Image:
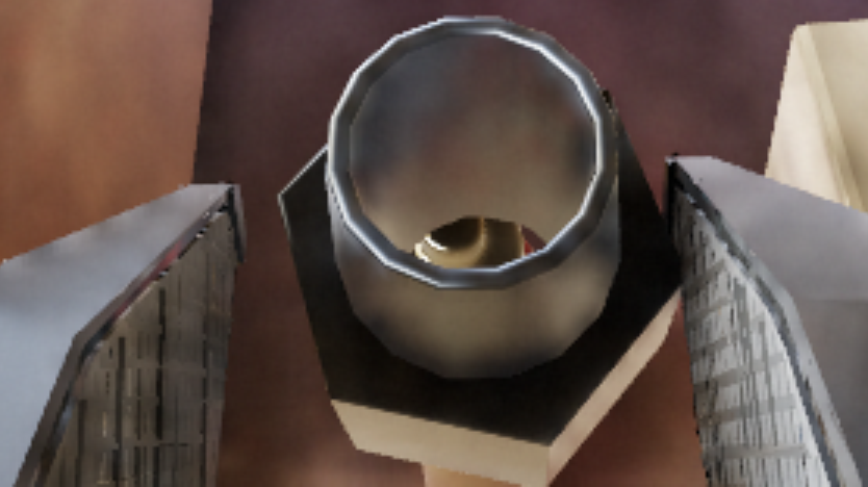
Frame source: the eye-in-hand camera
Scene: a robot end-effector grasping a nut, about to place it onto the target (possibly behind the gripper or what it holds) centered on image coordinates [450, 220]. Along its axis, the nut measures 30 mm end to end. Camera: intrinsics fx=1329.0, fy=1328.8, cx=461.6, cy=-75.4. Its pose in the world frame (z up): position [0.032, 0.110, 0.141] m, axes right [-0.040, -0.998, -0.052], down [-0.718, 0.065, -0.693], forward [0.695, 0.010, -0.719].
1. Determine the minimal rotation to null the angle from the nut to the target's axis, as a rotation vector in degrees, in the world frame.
[-1, 13, 0]

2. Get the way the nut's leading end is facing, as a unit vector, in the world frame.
[0.22, 0.01, -0.98]

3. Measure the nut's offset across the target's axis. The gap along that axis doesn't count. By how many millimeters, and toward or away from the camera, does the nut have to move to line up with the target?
8.9 mm away from the camera.

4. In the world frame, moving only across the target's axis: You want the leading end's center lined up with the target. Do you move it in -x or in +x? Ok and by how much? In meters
+x, 0.0088 m

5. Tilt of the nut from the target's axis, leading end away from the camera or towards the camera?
Away

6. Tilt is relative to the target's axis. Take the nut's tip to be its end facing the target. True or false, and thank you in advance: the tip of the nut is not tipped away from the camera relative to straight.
False

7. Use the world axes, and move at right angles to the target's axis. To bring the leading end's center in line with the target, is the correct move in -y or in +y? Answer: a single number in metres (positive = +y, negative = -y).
0.0021

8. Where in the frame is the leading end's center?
(482, 307)

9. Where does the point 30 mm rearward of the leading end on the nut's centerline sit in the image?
(471, 143)

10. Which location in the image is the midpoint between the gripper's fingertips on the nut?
(474, 144)

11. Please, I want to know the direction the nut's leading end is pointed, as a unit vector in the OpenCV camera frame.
[0.03, 0.52, 0.85]

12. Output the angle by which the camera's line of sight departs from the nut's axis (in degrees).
15°

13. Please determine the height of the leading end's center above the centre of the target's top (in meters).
0.0029 m

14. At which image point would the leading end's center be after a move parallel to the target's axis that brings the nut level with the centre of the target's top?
(484, 327)

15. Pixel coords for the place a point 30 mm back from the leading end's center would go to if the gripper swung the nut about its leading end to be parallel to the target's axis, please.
(459, 33)
